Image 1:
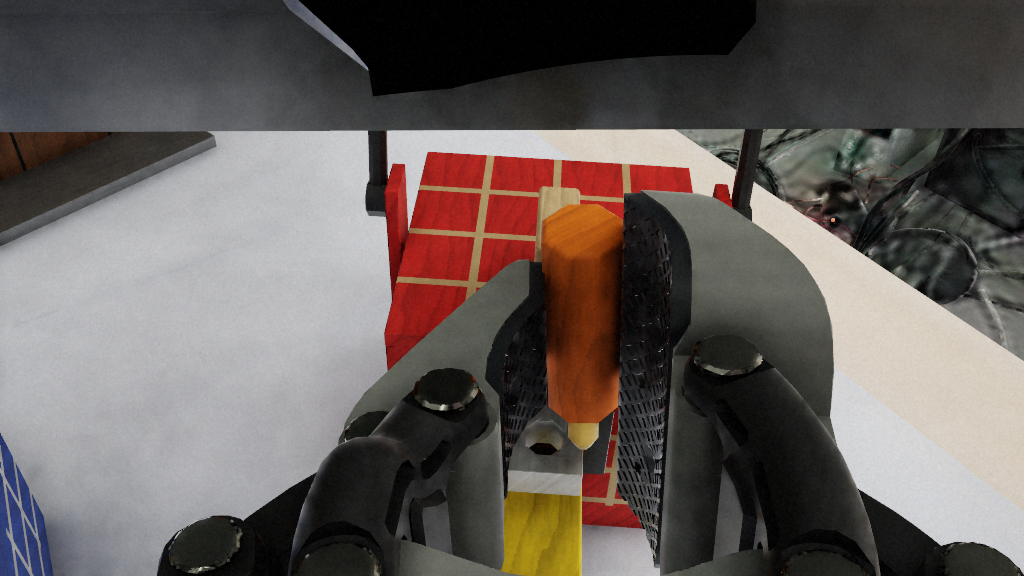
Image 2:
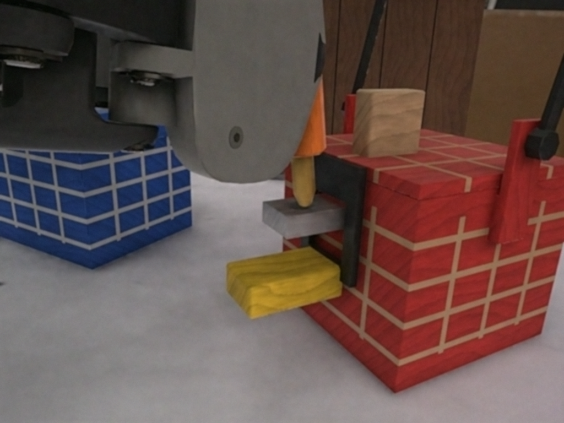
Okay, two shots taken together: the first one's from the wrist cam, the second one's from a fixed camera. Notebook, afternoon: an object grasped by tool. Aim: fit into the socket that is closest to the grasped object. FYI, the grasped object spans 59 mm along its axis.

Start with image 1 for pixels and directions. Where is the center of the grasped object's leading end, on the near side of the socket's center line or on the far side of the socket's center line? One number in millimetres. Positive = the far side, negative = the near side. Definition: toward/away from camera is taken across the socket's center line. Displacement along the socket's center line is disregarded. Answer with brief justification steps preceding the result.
Image 1: lower end at (583, 443), socket at (544, 438)
Image 2: lower end at (305, 205), socket at (300, 204)
Let g be the gap along the axis, d the offset away from image 1's camera, and s the offset to the right in image 1
s ≈ 8.0 mm
In image 1 it looks -0.4 mm out along the axis: 0.64 g + 0.77 d - 0.03 s = -0.4
In image 2 it looks 0.1 mm out along the axis: 0.95 g + 0.14 d - 0.27 s = 0.1
Solving: g = 2.7 mm, d = -2.5 mm
Final answer: -2.5
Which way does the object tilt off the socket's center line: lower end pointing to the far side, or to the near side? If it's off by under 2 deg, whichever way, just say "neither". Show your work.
Lower end at (583, 443)
50 mm back along its center line: (582, 268)
If it were straight, that would be at (608, 252)
The difference has a component of 16.8 px to the near side
At about 3.8 px/mm, that's 16.8 / 3.8 = 4.4 mm
Its back end leans asin(4.4 / 50) = 5° that way, so its lower end points to the far side
Final answer: far side
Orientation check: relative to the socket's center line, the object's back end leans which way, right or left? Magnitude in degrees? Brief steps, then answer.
Lower end at (583, 443)
50 mm back along its center line: (582, 268)
If it were straight, that would be at (608, 252)
The difference has a component of 23.8 px left
At about 6.06 px/mm, that's 23.8 / 6.06 = 3.9 mm
Its back end leans asin(3.9 / 50) = 4° that way, so its lower end points right
Final answer: left, 4 deg
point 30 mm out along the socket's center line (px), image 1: (553, 334)
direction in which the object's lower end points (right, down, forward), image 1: [0.06, 0.70, 0.71]
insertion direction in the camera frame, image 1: [-0.03, 0.75, 0.66]
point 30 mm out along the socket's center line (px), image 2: (304, 105)
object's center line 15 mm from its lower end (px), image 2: (301, 153)
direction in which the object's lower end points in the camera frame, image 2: [0.08, 0.95, 0.29]
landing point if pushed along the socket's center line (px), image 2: (304, 213)
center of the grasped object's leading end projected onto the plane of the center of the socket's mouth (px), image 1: (582, 452)
